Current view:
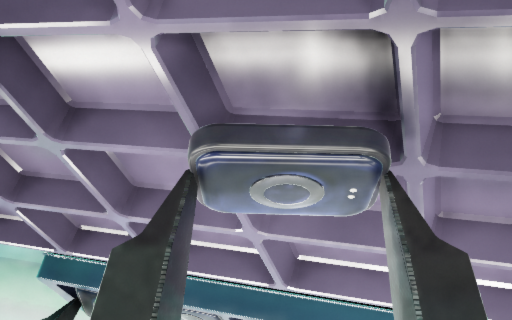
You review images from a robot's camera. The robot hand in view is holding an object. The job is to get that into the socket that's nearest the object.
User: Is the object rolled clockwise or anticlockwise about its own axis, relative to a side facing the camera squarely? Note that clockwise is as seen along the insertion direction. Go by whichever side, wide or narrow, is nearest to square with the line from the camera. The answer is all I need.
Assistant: Clockwise
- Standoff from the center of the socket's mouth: 18 mm
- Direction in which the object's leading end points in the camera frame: [0.04, -0.87, 0.49]
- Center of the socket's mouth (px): [283, 104]

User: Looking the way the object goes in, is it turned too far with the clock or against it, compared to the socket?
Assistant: With it

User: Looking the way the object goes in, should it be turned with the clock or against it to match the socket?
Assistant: Against it

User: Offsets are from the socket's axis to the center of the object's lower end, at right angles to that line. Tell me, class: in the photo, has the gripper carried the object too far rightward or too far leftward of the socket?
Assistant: It has carried it too far rightward.

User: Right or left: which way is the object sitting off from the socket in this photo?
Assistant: right
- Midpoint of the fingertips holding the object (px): [287, 173]

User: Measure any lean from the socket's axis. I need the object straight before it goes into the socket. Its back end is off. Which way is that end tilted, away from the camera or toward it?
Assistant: Away from the camera.

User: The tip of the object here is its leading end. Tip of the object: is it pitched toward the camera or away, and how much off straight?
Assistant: Toward, 2°
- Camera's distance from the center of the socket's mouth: 16.4 cm
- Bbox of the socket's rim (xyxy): [144, 29, 406, 167]

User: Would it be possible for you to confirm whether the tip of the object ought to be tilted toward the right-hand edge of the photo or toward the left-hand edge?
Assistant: It ought to be tilted toward the right-hand edge.
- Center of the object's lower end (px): [287, 159]
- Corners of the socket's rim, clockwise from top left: [144, 34], [394, 29], [406, 167], [210, 153]
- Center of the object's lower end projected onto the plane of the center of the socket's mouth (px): [301, 109]
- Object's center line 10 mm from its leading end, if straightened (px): [278, 190]
